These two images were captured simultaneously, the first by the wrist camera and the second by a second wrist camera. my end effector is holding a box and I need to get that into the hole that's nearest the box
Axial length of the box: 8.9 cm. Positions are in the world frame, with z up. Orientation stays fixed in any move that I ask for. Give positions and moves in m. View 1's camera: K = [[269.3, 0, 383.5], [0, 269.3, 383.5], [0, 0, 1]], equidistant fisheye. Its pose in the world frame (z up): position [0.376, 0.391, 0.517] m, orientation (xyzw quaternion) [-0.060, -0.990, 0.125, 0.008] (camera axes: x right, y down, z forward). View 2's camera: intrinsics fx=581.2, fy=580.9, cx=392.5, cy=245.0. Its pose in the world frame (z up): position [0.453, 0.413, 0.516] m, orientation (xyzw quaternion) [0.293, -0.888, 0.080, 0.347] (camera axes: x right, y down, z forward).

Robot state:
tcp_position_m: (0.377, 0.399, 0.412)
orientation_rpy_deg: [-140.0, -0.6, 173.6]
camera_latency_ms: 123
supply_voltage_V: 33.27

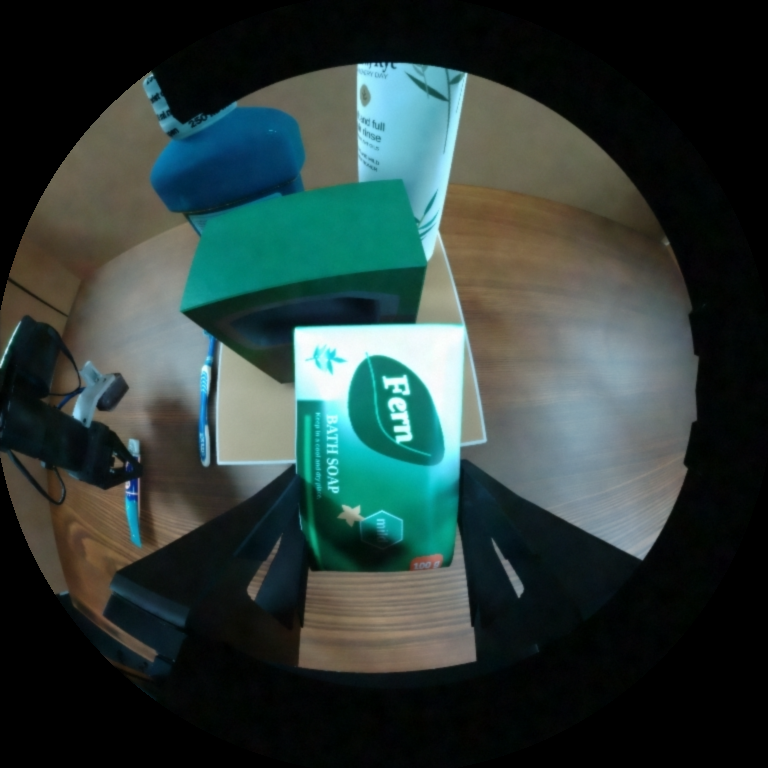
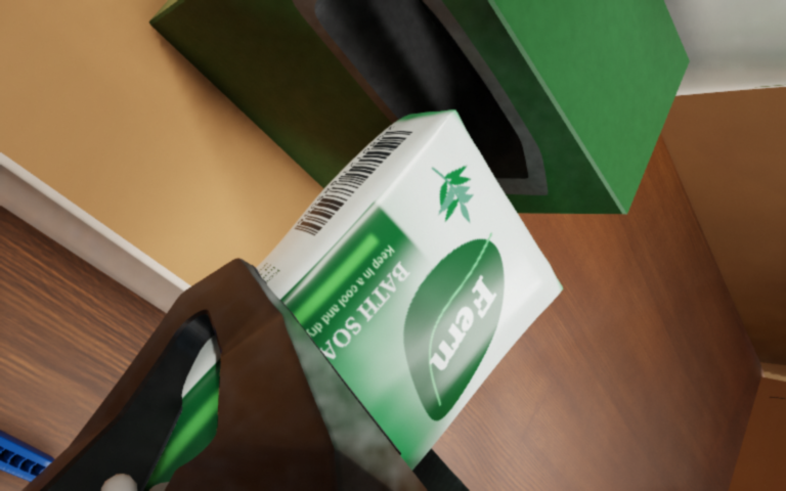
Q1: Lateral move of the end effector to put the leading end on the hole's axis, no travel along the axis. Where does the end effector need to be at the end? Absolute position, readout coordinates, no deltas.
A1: (0.404, 0.399, 0.409)
